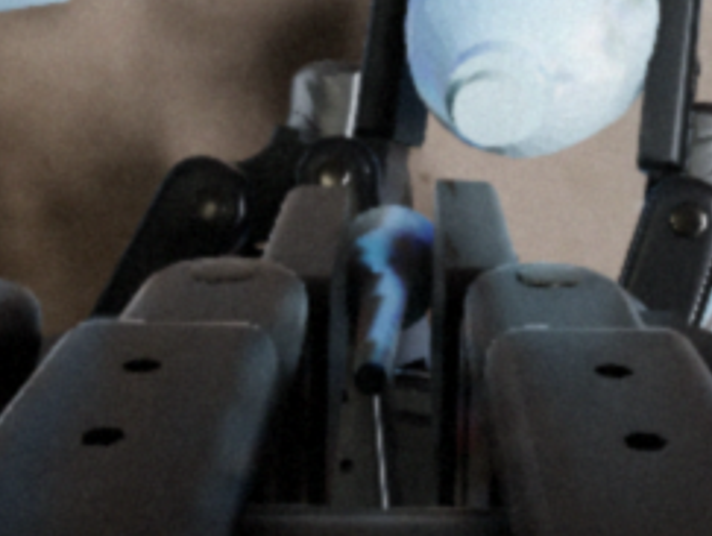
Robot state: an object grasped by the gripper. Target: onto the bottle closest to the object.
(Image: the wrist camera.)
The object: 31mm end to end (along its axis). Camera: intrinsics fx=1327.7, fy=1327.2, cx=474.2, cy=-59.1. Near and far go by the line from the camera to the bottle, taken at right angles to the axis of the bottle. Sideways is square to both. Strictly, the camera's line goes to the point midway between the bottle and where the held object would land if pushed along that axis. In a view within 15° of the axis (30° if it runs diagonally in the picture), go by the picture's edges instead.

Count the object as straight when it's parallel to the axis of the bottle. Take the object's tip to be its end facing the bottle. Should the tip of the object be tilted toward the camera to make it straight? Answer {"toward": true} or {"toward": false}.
{"toward": true}

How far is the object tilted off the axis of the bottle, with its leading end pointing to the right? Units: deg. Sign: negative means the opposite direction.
-5

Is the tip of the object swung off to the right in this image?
No.

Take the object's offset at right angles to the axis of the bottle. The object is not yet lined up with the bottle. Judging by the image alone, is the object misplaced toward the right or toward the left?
Toward the left

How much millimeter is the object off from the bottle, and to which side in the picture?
2 mm to the left

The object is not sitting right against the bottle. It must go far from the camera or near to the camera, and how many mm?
Near to the camera, by 10 mm.

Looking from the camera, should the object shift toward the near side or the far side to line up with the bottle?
Near side
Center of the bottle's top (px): x=487, y=113
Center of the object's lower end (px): x=389, y=264
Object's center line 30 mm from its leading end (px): x=369, y=366
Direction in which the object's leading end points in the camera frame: [-0.01, -0.05, 1.00]
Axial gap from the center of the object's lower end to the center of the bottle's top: 25 mm
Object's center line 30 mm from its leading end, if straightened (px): x=298, y=432
